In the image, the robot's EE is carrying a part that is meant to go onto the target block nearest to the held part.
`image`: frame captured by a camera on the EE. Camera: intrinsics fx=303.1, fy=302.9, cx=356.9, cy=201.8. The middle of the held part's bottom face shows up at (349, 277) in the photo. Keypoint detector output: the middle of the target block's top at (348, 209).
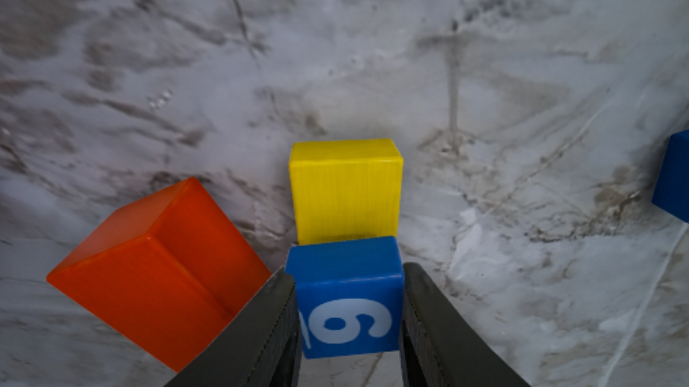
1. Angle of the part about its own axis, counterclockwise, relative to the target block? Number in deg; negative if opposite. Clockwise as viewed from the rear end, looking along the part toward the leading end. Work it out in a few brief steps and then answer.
Across its leading end, its midline runs from (300, 282) to (398, 272)
Matched to the target block, that would run from (299, 278) to (398, 276)
So it's rolled about 7° counterclockwise
So: 7
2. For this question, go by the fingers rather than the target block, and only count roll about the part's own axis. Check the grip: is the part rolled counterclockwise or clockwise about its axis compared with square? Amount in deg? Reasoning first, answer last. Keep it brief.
Across its leading end, its midline runs from (300, 282) to (398, 272)
Square in the fingers, that would run from (299, 278) to (398, 276)
So it's rolled about 7° counterclockwise
So: 7° counterclockwise
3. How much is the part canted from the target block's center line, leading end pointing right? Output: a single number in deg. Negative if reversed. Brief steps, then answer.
Leading end at (349, 277)
10 mm back along its center line: (349, 306)
If it were straight, that would be at (352, 306)
The difference has a component of 3.1 px left
At about 3.96 px/mm, that's 3.1 / 3.96 = 0.8 mm
Its rear end leans asin(0.8 / 10) = 5° that way, so its leading end points right
So: 5
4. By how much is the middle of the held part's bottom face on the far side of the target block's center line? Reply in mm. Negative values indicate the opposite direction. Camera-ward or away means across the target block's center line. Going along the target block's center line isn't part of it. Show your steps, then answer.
Leading end at (349, 277), target block at (348, 209)
Gap along the axis ≈ 6.7 mm
Pushed straight on, it lands at (347, 261)
Its miss has a component of 50.7 px away from the camera
Scale that way ≈ 2.78 px/mm
Offset = 50.7 / 2.78 = 18.2 mm
So: 18.2
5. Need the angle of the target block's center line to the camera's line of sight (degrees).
33
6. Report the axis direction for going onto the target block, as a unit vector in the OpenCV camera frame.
[-0.11, -0.52, 0.85]
